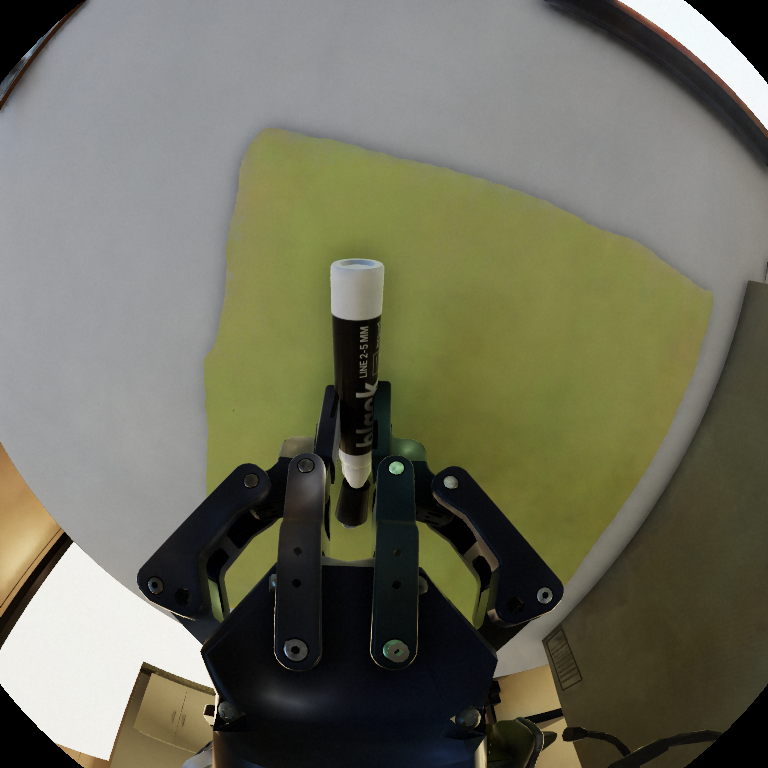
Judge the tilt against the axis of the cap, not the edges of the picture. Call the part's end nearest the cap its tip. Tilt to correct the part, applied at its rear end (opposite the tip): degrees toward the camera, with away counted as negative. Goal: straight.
-14°
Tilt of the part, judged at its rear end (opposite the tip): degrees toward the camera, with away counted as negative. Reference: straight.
14°
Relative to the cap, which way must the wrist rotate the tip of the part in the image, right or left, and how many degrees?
Left, 6 degrees
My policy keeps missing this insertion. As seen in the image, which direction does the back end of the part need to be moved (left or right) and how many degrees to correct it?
Right, 6 degrees
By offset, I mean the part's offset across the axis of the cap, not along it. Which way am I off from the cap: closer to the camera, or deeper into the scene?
Closer to the camera.
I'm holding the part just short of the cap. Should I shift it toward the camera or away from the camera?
I should shift it away from the camera.
